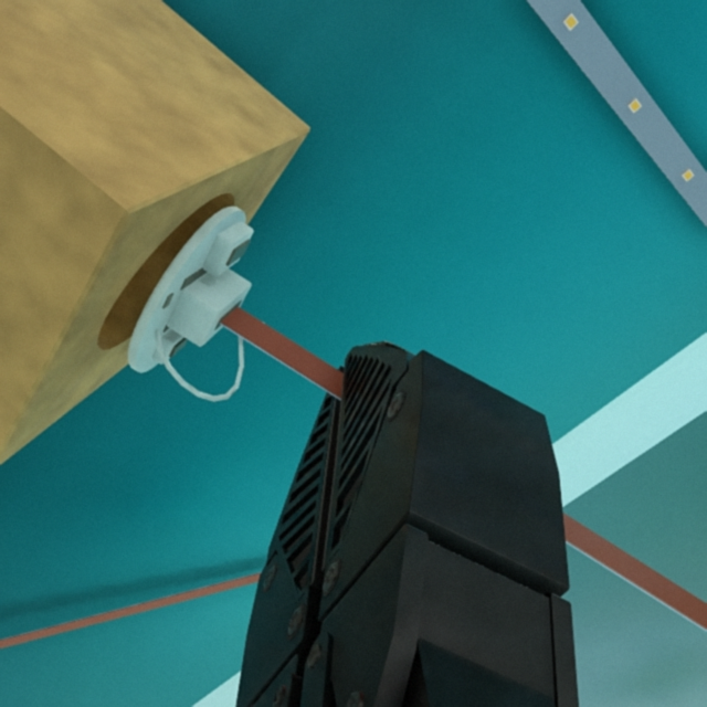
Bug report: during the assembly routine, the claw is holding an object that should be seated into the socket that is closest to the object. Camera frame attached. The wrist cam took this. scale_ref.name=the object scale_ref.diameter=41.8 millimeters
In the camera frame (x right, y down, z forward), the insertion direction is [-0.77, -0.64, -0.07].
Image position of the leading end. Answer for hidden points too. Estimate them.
(185, 287)
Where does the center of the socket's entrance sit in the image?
(169, 272)
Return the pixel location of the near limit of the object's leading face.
(164, 271)
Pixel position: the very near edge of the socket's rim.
(149, 256)
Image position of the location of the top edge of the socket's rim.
(234, 197)
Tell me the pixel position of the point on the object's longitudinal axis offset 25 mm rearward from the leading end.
(280, 347)
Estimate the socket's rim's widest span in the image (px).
202
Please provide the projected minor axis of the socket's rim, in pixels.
45
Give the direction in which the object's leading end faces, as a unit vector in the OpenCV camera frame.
[-0.84, -0.54, -0.03]
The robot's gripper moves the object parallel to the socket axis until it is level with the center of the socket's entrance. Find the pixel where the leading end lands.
(170, 275)
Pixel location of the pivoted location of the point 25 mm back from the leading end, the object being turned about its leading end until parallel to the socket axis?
(272, 359)
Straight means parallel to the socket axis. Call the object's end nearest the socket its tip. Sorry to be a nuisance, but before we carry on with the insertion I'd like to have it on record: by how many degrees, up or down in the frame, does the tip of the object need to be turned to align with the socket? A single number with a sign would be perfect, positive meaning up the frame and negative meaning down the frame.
+7°
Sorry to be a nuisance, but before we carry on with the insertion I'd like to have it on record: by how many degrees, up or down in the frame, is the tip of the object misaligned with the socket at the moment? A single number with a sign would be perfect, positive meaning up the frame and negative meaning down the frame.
-7°
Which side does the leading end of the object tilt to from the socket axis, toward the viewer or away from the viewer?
away
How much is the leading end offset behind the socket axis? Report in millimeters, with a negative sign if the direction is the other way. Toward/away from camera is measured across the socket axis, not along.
2.3
